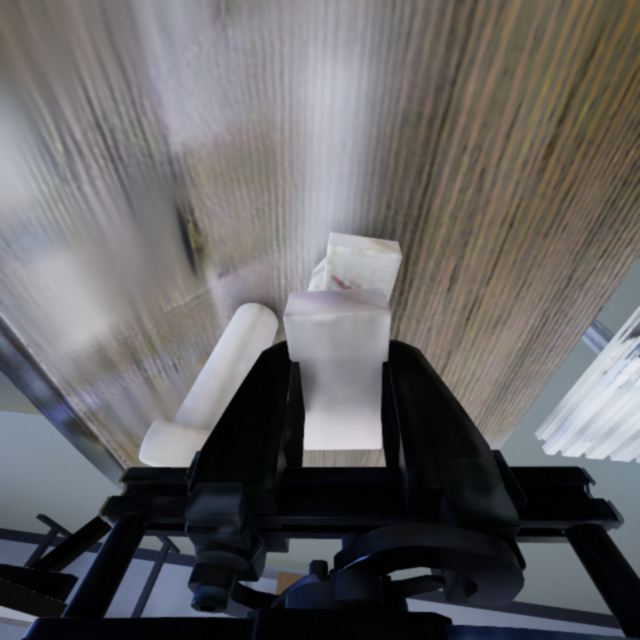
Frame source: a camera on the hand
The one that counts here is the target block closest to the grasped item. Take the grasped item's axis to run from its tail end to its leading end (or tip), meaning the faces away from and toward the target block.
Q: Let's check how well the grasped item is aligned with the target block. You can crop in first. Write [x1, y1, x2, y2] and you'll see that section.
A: [190, 190, 480, 480]
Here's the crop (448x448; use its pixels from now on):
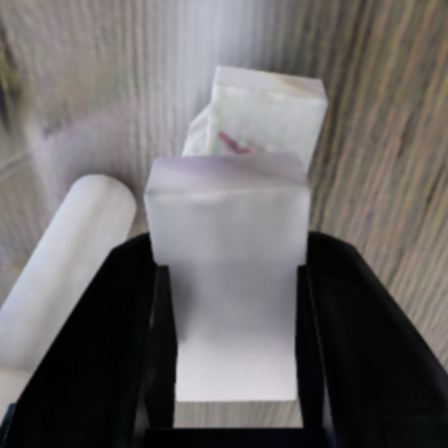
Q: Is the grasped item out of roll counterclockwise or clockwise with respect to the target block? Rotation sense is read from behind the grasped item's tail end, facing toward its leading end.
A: Counterclockwise
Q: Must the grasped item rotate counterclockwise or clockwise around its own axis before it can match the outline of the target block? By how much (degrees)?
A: Clockwise, 11 degrees
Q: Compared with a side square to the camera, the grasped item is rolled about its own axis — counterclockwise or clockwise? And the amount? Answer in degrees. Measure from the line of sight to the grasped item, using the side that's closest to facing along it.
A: Counterclockwise, 1 degree
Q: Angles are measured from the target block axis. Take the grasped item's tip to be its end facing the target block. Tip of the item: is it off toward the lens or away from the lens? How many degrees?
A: Away from the lens, 5°
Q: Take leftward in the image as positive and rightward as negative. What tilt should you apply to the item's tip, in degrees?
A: -4°
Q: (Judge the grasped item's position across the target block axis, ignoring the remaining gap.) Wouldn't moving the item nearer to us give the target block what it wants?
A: Yes
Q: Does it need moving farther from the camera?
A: No.
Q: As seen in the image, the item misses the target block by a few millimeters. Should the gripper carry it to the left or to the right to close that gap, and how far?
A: To the right, 4 mm
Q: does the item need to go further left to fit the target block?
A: no
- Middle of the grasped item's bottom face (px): (230, 266)
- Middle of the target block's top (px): (251, 190)
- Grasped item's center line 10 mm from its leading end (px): (231, 296)
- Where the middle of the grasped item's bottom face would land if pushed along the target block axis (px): (235, 194)
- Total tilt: 6 degrees
